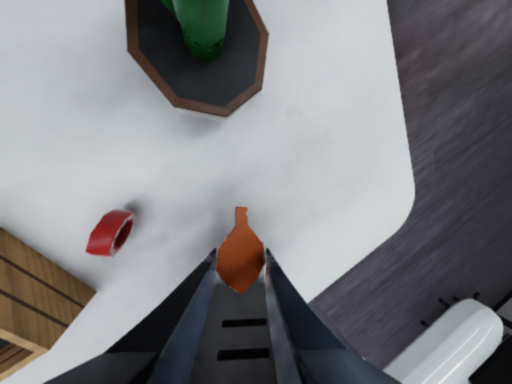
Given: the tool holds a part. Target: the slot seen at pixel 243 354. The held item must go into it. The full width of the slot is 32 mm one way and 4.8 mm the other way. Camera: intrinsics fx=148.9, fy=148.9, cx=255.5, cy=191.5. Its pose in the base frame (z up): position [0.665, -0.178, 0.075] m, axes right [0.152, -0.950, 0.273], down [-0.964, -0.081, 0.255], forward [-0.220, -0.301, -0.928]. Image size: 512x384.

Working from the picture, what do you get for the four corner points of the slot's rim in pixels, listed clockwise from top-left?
[217, 350], [269, 347], [270, 357], [216, 360]
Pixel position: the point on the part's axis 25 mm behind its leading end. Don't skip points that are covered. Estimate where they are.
[241, 255]
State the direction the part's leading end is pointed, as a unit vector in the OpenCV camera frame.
[0.01, 1.00, 0.02]
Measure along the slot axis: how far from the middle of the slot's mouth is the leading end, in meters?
0.028 m
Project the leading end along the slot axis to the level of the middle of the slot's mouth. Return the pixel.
[243, 323]
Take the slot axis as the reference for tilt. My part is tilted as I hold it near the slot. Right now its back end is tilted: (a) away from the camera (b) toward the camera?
a
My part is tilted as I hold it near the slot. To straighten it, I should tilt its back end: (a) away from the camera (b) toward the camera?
b
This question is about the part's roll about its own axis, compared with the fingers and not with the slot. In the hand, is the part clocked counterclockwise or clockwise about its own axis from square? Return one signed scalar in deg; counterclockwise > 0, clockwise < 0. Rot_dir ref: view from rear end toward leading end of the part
18
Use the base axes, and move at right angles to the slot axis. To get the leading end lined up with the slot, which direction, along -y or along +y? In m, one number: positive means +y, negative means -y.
0.003
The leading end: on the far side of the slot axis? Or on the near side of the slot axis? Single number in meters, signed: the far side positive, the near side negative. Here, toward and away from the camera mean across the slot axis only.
0.017
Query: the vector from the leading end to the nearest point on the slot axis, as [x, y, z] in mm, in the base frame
[-0.5, 3.0, 16.3]
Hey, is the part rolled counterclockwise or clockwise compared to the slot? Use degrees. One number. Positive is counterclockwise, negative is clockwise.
17
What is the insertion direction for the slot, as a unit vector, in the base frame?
[-0.99, -0.17, 0.00]
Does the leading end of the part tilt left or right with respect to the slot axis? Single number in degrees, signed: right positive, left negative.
-2
